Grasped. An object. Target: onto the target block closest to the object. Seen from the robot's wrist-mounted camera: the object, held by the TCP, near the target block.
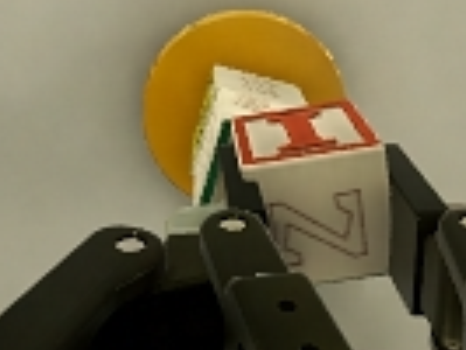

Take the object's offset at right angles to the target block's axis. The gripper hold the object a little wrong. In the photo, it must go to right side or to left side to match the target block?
Left side
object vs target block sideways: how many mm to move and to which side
10.0 mm, left
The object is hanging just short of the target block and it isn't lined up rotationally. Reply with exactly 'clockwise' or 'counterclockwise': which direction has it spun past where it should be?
counterclockwise
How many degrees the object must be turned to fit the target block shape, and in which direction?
24° clockwise
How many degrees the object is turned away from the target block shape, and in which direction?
24° counterclockwise
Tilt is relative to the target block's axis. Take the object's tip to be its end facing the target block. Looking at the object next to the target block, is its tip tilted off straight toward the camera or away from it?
Its tip is tilted off toward the camera.
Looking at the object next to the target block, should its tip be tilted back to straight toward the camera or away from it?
Its tip should be tilted back away from the camera.
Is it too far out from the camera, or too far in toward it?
Too far in toward the camera, 4.8 mm.
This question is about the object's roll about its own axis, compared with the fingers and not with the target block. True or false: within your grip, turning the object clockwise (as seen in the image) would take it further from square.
False
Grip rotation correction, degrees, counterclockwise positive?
-9°
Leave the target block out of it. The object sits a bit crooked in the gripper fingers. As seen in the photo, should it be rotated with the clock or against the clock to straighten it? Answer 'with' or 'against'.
with
